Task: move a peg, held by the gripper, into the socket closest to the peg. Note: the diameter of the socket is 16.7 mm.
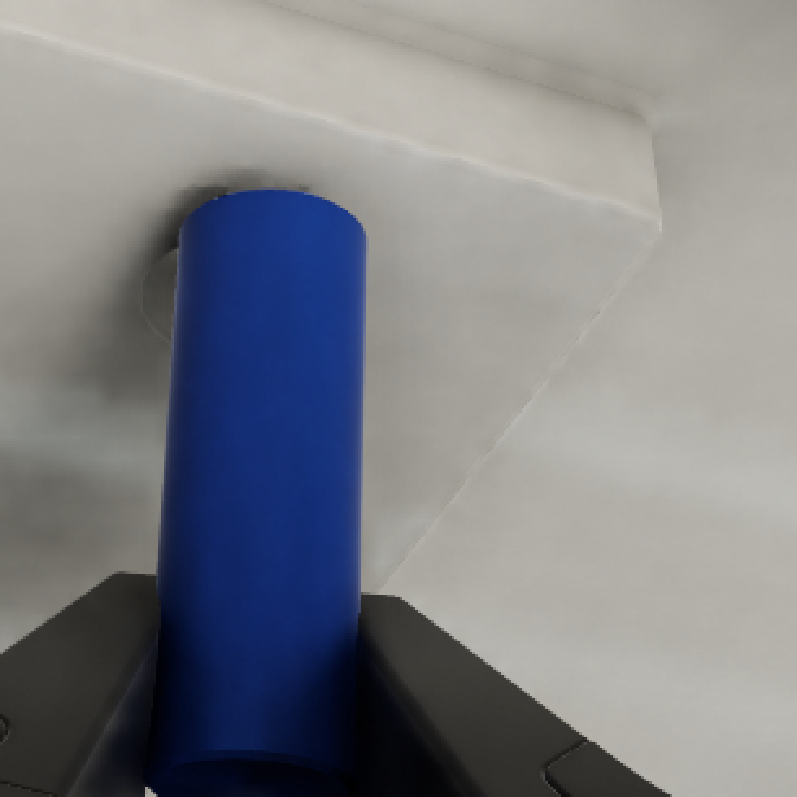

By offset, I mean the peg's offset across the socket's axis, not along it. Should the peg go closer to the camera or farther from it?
Farther
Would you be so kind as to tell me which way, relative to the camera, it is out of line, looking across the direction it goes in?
Toward the camera
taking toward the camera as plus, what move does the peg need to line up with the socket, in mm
-10.9 mm
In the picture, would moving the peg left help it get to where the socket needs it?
Yes
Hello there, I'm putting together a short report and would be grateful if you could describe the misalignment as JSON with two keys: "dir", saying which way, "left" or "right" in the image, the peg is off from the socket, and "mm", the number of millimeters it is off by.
{"dir": "right", "mm": 3.2}
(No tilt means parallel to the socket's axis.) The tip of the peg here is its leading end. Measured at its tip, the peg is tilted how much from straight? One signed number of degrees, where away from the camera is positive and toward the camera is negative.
-11°
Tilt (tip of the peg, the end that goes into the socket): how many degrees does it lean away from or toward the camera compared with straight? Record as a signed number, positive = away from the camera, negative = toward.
-11°
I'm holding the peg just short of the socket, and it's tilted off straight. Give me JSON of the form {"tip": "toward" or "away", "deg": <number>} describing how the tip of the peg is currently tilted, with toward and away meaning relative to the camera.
{"tip": "toward", "deg": 11}
